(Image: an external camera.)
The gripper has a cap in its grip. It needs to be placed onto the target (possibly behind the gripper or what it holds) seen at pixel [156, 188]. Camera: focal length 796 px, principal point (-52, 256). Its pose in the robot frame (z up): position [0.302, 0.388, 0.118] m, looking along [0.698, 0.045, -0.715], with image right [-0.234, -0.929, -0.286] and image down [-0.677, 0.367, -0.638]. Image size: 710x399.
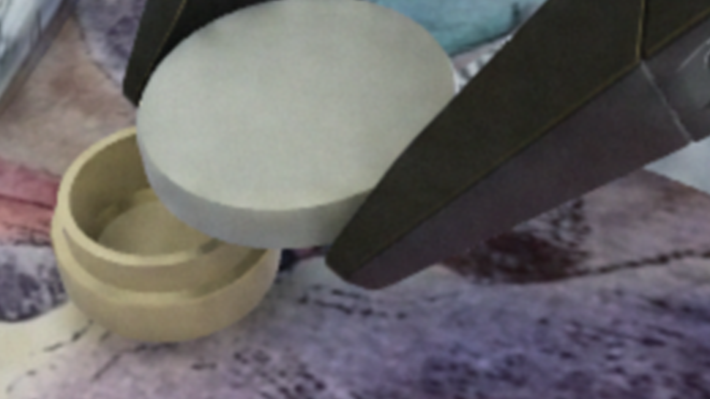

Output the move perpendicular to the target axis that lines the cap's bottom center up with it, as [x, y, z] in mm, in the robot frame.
[15.0, 14.6, 0.0]
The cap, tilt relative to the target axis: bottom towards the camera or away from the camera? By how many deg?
5.6 degrees away
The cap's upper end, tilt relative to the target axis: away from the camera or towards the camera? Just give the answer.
towards
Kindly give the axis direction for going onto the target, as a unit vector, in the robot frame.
[0.00, 0.00, -1.00]
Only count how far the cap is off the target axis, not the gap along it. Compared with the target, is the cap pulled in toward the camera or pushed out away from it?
Pulled in
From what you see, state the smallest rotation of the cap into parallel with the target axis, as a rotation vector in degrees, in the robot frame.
[6, 3, 0]
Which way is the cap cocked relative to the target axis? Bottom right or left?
right
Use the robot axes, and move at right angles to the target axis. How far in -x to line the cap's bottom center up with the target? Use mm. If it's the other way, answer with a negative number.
-15.0
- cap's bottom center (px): (287, 135)
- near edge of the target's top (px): (156, 266)
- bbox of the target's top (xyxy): [56, 121, 263, 266]
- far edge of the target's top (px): (156, 121)
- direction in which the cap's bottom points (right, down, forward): [0.37, 0.55, 0.75]
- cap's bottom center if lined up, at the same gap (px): (145, 115)
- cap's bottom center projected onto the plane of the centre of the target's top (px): (285, 213)
